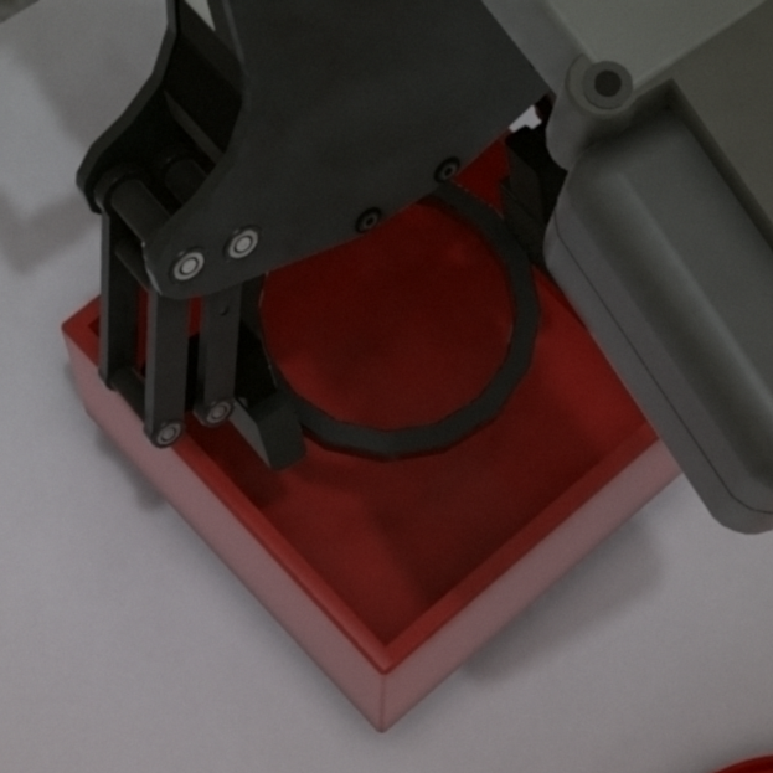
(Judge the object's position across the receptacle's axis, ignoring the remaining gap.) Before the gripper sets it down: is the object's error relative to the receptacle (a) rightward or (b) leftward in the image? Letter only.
b

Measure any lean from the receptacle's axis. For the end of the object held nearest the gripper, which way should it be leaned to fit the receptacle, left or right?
left

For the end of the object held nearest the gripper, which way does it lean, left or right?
right

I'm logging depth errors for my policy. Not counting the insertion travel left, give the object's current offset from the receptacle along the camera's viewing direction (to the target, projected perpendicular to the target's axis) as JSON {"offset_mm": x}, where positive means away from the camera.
{"offset_mm": 3.1}

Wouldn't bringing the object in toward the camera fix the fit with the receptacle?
Yes

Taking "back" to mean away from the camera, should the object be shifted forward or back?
forward

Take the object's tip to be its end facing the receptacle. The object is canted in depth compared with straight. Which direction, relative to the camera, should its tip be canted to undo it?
Toward the camera

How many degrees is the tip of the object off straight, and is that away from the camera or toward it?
3°, away from the camera

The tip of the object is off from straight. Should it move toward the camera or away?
toward
